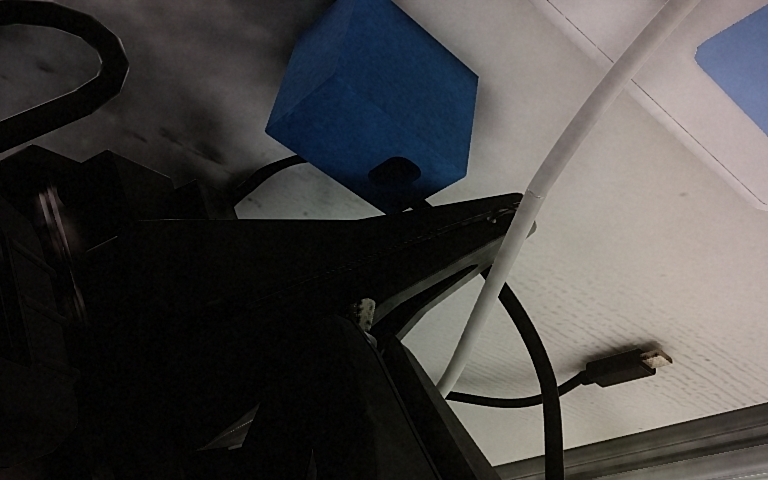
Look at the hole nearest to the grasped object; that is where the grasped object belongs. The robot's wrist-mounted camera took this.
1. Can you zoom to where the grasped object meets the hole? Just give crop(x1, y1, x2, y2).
crop(240, 90, 540, 390)
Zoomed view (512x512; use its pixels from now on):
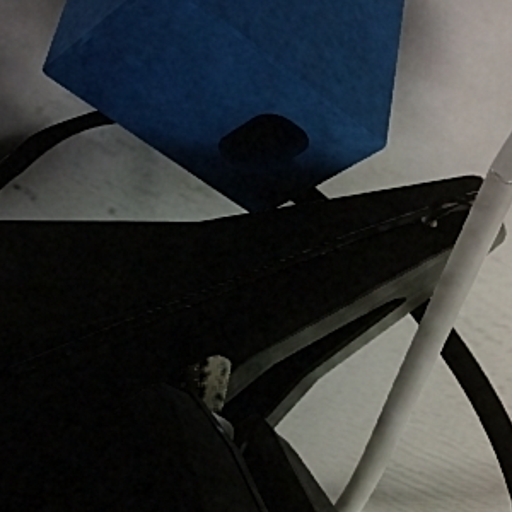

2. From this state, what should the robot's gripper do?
Move the grasped object 1.7 mm to the right and 2.1 mm away from the viewer. Then guide it straight in.

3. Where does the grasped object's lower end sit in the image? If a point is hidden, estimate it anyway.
(201, 369)

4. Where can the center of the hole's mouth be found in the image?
(262, 144)

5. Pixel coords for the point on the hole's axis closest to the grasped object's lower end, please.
(215, 382)

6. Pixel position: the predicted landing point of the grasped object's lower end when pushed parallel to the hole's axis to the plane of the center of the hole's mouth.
(251, 130)

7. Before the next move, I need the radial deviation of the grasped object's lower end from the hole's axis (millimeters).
2.7 mm
